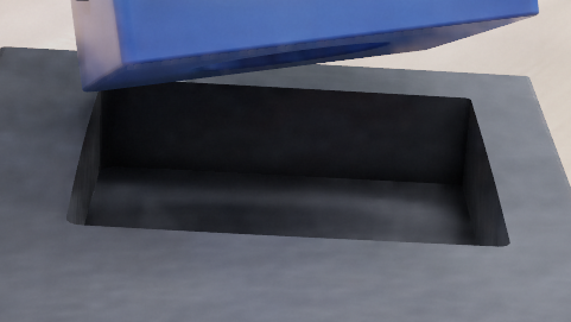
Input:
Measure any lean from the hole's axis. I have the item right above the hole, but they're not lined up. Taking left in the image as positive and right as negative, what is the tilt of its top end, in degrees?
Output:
11°

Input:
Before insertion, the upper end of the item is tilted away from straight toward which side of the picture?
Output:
Left

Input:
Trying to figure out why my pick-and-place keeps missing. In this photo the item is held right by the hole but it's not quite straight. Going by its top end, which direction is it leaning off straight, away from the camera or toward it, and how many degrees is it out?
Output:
Away from the camera, 21°
